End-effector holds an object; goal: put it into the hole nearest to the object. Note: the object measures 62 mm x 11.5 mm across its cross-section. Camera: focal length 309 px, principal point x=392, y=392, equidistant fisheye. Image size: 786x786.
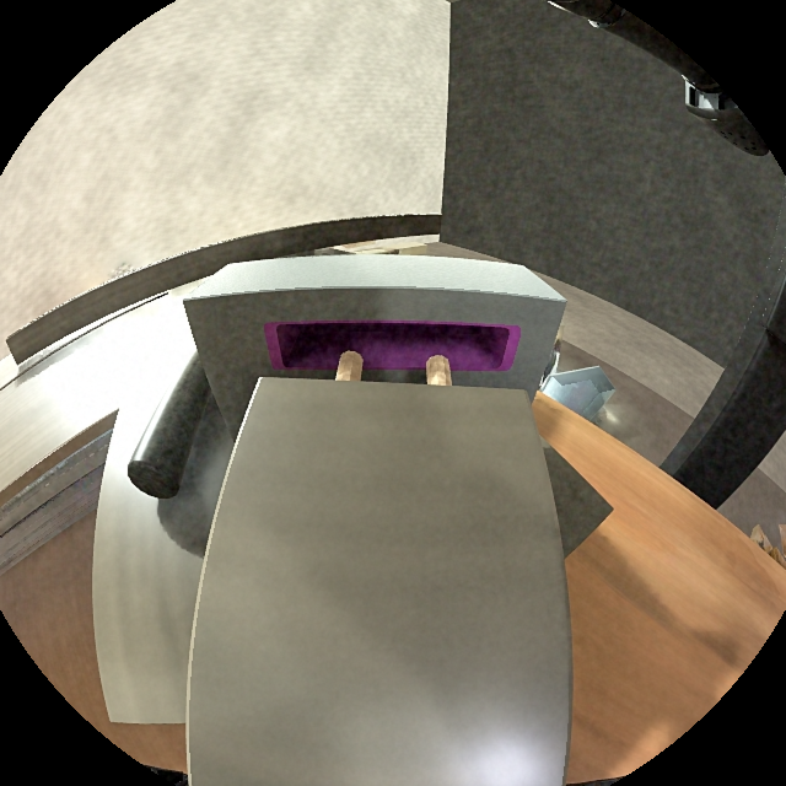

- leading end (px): x=394, y=359
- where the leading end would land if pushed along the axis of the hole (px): x=393, y=346
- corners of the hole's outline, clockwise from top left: x=275, y=324, x=510, y=327, x=500, y=369, x=283, y=367
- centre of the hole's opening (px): x=394, y=346
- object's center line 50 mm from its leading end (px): x=386, y=569
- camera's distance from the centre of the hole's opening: 8.5 cm
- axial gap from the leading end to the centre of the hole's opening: 0.0068 m
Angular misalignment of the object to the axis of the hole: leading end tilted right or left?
right
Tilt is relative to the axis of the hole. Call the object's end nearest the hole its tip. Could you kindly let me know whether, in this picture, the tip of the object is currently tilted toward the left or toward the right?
The tip is tilted toward the right.
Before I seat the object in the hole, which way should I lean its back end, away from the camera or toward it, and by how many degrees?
Toward the camera, by 11 degrees.
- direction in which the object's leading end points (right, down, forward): [0.03, -0.77, 0.64]
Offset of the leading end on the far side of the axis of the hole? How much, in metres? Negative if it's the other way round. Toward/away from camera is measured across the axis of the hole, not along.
-0.0001
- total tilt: 12°
